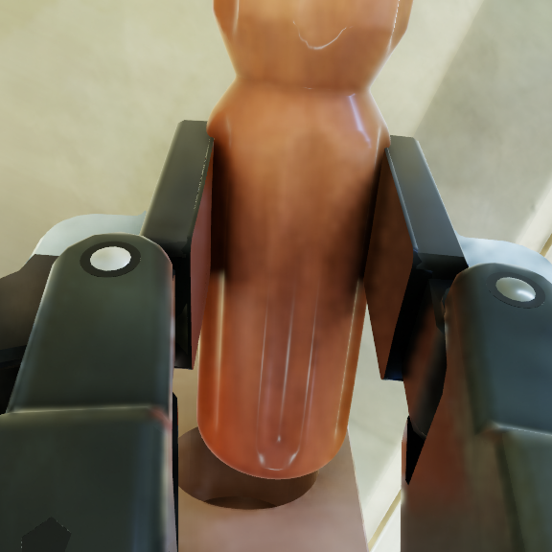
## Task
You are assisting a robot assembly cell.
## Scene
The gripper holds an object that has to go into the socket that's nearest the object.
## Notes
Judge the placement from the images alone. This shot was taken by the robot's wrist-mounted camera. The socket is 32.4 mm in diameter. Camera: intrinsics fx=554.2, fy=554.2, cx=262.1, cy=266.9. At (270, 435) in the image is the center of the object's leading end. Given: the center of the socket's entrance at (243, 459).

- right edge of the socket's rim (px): (319, 464)
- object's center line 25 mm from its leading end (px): (280, 330)
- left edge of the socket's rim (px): (167, 453)
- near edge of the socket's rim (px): (237, 509)
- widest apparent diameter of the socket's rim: 153 px
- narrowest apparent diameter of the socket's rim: 88 px
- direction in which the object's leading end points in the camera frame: [-0.07, 0.91, 0.40]
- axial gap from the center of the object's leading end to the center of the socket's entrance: 7 mm
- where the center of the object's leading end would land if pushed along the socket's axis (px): (267, 466)

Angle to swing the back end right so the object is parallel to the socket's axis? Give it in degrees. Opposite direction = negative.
-1

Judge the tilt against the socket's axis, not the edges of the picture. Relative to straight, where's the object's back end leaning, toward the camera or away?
It's leaning toward the camera.

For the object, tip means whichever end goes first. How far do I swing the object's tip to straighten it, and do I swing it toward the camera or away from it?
9°, toward the camera

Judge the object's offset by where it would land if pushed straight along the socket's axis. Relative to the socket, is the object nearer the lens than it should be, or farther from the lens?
Nearer

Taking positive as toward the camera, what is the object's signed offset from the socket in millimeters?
+2 mm
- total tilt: 9 deg
